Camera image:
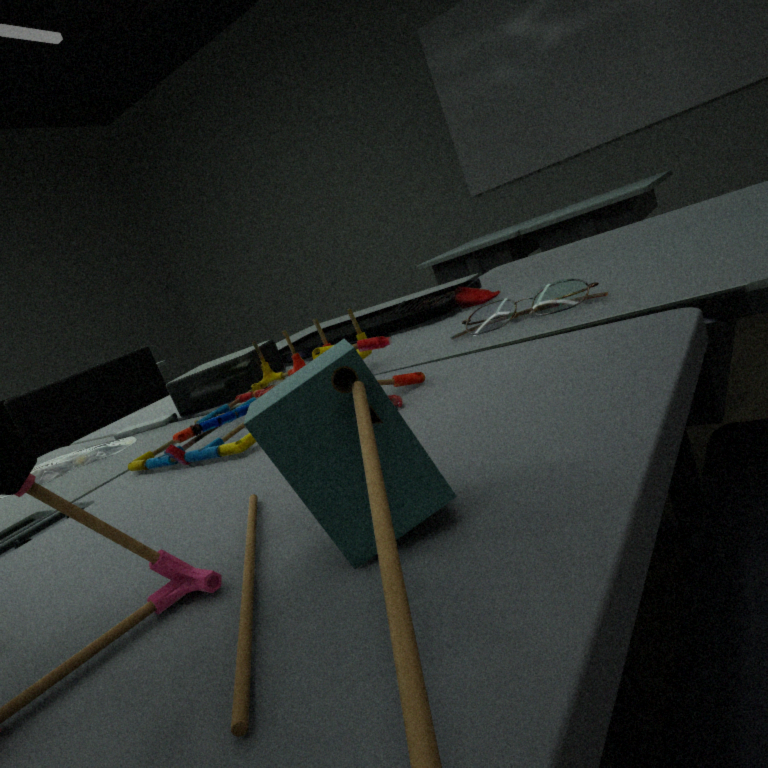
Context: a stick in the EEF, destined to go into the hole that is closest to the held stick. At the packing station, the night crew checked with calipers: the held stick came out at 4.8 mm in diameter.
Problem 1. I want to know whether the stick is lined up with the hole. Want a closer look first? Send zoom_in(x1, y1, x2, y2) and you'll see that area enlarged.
zoom_in(310, 330, 410, 430)
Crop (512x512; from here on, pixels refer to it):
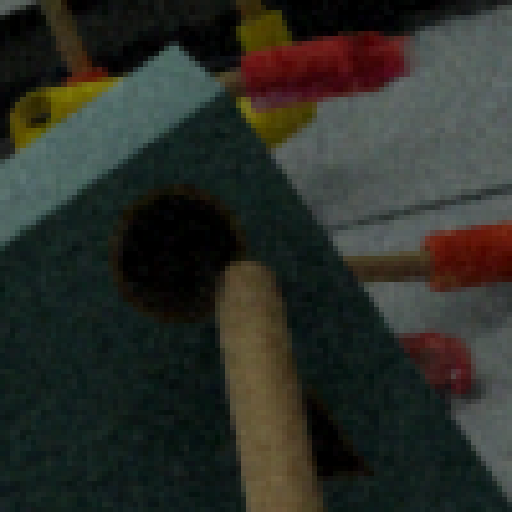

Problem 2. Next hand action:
Tilt the stick's back end 2° right and 16° up in the image, pivoting on its leading end. Shift the stick 4.8 mm left and 2.5 mm up in the image. Then guide it straight in.
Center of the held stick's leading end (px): [246, 289]
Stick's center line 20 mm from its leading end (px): [269, 418]
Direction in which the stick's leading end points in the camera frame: [-0.12, -0.42, 0.90]
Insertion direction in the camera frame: [-0.16, -0.16, 0.97]
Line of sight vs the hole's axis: 10°
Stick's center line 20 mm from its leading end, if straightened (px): [282, 338]
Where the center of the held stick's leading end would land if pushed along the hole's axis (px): [245, 287]
